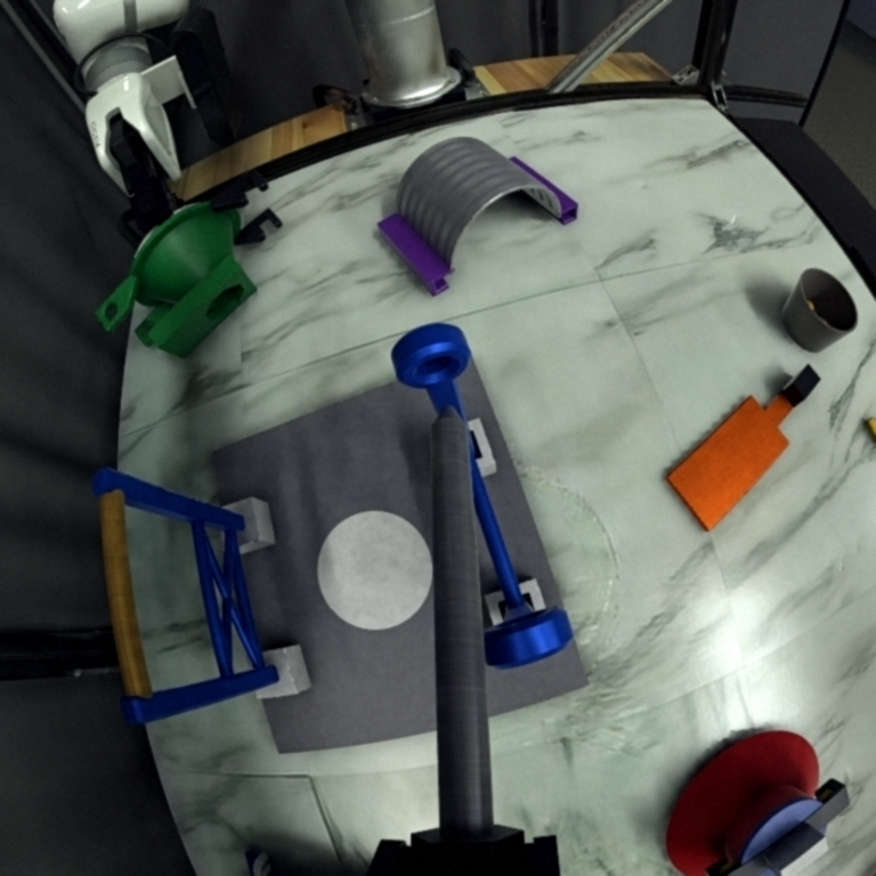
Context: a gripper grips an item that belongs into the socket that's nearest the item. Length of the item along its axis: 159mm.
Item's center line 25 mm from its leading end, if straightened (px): [470, 476]
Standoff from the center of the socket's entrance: 15.5 mm
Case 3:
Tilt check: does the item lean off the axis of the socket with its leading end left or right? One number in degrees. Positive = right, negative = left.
11
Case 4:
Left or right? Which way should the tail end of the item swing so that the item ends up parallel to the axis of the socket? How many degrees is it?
11 deg right
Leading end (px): [447, 408]
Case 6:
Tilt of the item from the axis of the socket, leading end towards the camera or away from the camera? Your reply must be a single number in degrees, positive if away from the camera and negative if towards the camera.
21
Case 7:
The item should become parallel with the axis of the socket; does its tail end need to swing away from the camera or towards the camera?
Away
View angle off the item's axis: 47 deg
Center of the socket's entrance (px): [436, 370]
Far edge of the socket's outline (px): [439, 380]
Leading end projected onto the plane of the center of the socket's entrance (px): [434, 370]
